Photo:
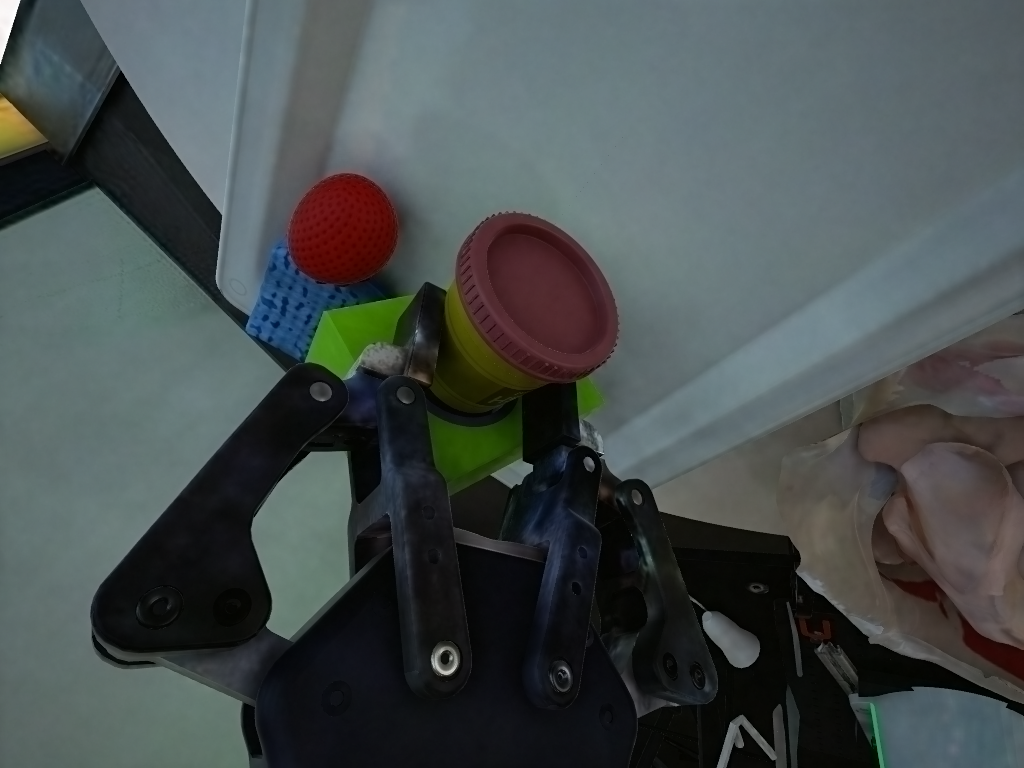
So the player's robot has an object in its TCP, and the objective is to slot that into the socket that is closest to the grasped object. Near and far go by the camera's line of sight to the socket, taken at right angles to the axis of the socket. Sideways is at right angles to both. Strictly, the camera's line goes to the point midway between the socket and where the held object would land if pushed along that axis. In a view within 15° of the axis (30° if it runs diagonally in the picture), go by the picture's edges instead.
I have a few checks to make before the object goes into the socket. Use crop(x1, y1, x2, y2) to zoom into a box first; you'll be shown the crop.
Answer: crop(320, 190, 600, 470)
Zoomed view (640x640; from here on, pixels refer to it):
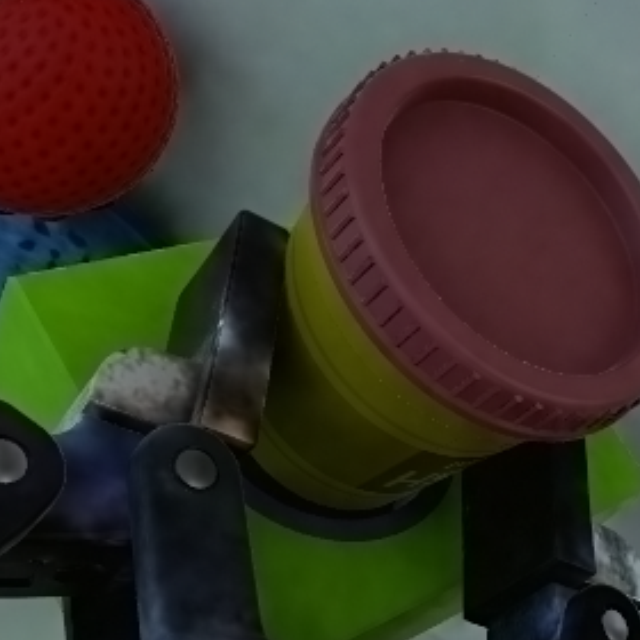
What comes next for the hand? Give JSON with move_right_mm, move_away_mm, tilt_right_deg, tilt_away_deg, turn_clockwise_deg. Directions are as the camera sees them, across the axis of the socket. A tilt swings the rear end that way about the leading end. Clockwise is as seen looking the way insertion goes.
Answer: {"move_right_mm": -1.6, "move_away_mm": 1.7, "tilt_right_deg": -5, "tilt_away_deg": 3, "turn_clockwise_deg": 0}
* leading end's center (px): x=331, y=400
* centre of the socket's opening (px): x=321, y=397
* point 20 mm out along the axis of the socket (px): x=379, y=325
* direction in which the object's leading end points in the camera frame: [-0.54, 0.40, 0.74]
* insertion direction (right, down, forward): [-0.49, 0.49, 0.72]
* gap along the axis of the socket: 2.9 mm
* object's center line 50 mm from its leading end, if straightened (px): x=504, y=188
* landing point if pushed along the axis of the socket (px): x=324, y=410
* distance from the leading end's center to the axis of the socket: 2.3 mm
